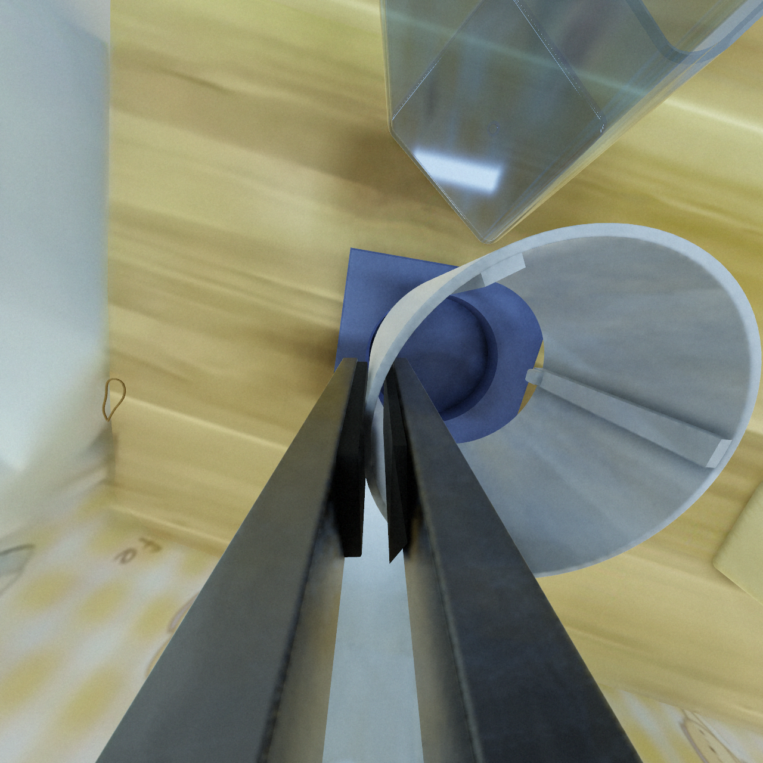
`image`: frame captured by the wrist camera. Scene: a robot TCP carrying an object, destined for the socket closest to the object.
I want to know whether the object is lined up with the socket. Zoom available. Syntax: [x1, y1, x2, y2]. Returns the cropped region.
[270, 180, 620, 530]
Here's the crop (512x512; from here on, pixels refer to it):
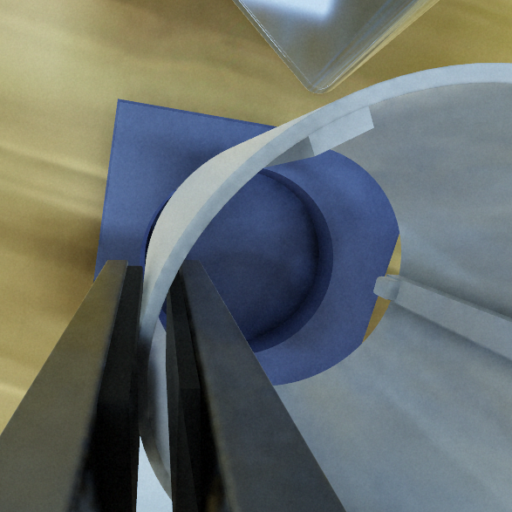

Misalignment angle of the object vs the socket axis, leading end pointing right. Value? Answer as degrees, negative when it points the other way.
-6

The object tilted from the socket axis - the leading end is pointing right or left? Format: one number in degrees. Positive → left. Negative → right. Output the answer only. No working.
+6

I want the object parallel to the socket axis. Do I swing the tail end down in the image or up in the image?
Up

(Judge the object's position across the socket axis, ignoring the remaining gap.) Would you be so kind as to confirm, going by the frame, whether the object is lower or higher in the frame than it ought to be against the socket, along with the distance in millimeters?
Higher, 3.5 mm

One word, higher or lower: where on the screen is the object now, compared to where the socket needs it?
higher
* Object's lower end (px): (275, 277)
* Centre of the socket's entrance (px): (234, 266)
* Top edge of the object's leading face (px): (290, 134)
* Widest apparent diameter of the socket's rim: 195 px
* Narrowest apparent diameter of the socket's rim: 187 px
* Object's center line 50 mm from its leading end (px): (367, 349)
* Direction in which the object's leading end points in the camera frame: [-0.02, -0.31, 0.95]
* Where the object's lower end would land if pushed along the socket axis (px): (252, 258)
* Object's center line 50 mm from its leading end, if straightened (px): (341, 329)
